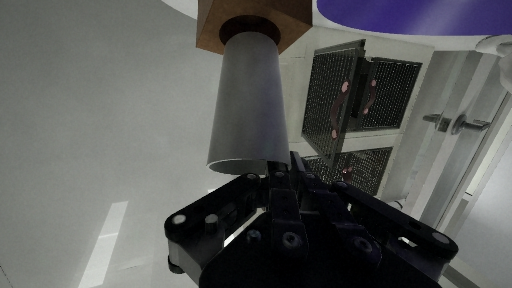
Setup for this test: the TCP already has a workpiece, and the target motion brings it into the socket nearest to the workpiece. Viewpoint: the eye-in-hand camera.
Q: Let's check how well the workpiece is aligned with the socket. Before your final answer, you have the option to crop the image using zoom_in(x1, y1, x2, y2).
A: zoom_in(150, 0, 420, 270)
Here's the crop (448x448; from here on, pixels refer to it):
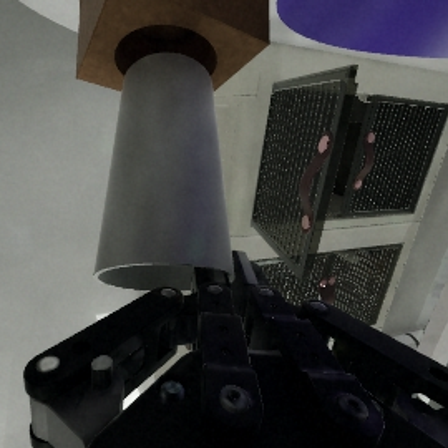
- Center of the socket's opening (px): (165,63)
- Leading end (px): (167,90)
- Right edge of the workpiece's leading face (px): (212,92)
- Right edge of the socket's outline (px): (216,65)
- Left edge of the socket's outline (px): (114,60)
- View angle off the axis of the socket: 55°
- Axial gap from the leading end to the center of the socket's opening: 11.9 mm
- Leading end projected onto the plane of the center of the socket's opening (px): (168,71)

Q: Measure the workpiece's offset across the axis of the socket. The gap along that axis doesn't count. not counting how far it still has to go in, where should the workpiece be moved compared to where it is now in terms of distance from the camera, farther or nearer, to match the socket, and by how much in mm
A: nearer, 7.2 mm

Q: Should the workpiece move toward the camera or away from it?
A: toward

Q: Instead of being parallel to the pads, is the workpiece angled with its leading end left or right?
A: Left

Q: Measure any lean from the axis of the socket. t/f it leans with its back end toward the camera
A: true
